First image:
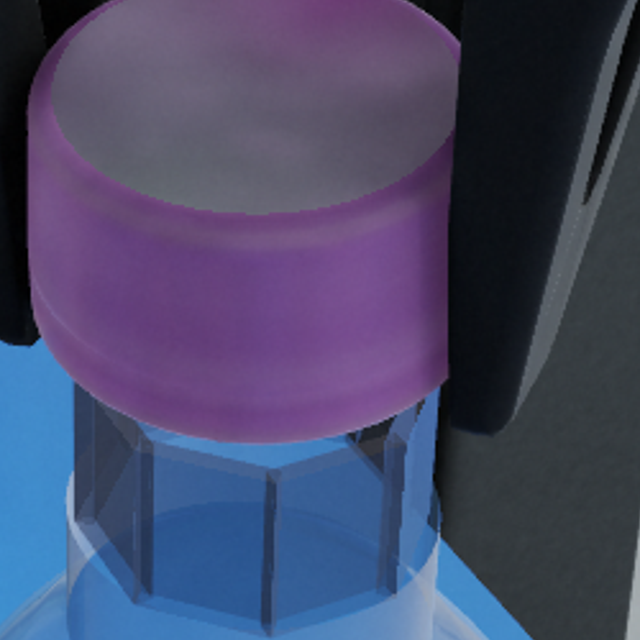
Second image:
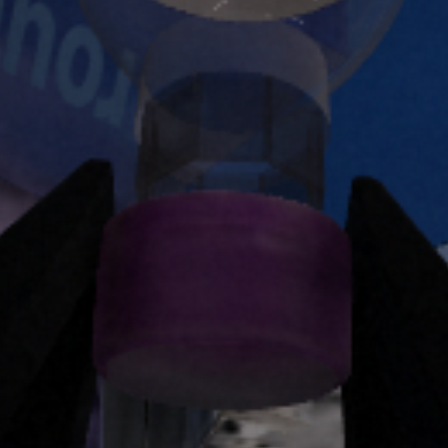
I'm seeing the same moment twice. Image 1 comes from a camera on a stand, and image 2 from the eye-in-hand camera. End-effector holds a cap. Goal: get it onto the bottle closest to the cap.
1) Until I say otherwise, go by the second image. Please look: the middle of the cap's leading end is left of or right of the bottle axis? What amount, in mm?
Left, 0.3 mm
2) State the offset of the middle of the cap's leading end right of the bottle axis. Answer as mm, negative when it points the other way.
-0.3
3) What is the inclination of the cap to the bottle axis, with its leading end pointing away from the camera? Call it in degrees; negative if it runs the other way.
-5.6
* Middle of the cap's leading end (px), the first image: [256, 290]
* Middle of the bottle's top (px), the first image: [257, 366]
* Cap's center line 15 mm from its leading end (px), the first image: [255, 110]
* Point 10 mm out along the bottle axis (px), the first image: [261, 243]
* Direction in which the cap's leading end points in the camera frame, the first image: [0.07, 0.82, 0.57]
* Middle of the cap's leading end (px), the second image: [226, 248]
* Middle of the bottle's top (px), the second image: [229, 209]
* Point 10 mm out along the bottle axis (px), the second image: [227, 278]
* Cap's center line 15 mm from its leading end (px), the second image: [221, 364]
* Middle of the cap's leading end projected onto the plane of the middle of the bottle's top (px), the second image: [227, 207]
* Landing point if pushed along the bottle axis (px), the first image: [254, 362]
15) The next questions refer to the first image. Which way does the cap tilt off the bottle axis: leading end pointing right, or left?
Right
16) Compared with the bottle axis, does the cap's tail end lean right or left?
Left
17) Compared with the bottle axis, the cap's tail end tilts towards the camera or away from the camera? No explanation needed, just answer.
Towards
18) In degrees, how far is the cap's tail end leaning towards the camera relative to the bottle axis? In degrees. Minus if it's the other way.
5.4
